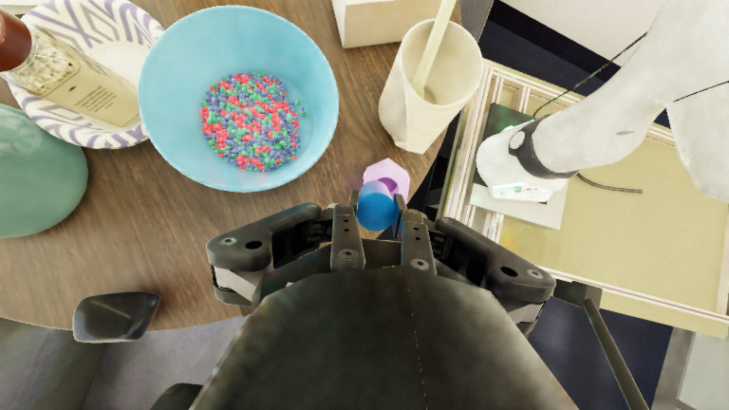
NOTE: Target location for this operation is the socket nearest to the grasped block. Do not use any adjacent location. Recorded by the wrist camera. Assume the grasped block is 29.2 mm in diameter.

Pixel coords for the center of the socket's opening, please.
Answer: (385, 190)
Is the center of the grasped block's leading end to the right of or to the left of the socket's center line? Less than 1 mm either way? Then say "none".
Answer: Left
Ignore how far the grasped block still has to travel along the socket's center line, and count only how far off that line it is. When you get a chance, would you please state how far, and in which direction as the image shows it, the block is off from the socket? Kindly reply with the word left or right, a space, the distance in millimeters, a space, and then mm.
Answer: left 10.5 mm
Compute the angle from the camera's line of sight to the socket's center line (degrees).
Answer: 18°
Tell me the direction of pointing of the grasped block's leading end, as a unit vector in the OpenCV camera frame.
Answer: [0.03, -0.26, 0.97]
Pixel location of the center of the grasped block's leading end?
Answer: (374, 194)
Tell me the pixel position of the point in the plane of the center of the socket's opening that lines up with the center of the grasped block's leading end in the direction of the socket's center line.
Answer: (375, 188)
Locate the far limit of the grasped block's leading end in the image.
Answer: (373, 209)
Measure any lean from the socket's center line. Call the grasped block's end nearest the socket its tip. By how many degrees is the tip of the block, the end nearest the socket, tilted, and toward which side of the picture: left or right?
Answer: 4° to the left
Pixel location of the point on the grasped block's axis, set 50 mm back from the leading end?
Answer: (375, 208)
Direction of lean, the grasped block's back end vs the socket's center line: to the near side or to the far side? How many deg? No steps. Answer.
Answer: Near side, 8°
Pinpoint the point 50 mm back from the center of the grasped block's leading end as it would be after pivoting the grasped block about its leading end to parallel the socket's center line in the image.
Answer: (370, 216)
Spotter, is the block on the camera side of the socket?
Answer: Yes
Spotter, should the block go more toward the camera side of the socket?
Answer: No
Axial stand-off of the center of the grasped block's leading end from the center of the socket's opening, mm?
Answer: Hard to tell at this size: about 16 to 41 mm. A closer look would help.
